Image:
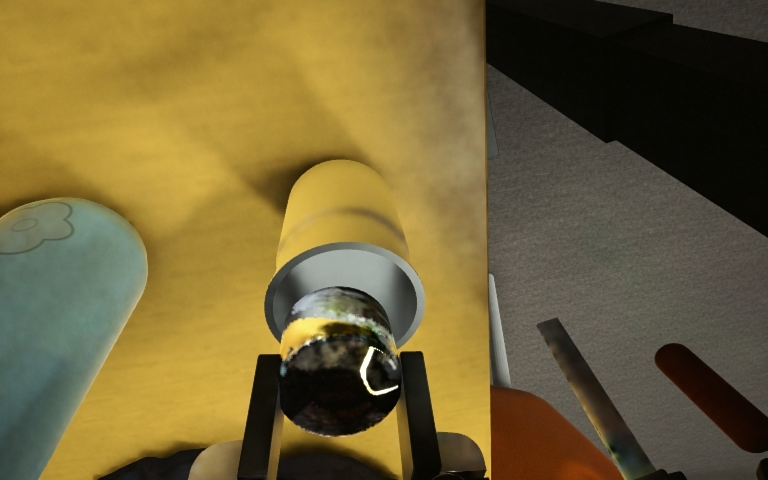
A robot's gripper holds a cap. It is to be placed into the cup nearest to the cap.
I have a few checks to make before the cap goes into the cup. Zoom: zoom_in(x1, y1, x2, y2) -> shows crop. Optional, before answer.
zoom_in(220, 160, 540, 480)
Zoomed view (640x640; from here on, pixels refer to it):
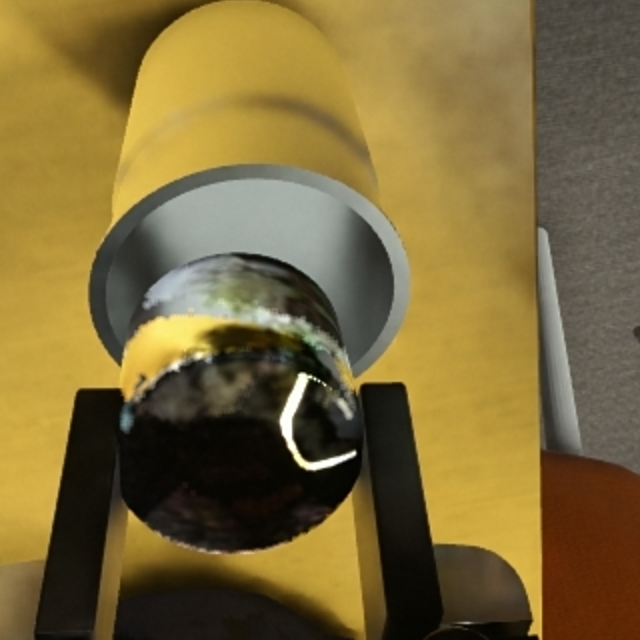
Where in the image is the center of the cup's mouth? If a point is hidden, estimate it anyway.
(252,296)
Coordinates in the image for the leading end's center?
(234,345)
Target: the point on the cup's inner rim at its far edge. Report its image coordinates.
(255,398)
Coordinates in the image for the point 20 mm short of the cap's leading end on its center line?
(239,418)
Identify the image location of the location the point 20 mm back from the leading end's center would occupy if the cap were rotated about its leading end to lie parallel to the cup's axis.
(236,433)
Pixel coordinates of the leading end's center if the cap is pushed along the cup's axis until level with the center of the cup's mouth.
(233,315)
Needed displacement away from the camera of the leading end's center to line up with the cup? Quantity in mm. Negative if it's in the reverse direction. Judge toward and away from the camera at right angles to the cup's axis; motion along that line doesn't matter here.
-4
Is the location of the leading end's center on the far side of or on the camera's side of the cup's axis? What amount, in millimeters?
4 mm to the far side
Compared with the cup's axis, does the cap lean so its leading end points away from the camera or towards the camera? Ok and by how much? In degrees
8.6 degrees away
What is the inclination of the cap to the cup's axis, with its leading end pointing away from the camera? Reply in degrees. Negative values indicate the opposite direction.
8.6
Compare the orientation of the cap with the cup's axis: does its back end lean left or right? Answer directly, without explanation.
Right
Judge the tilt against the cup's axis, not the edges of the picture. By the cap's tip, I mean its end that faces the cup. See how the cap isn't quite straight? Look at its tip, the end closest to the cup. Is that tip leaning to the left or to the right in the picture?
Left
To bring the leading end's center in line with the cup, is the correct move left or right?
Right
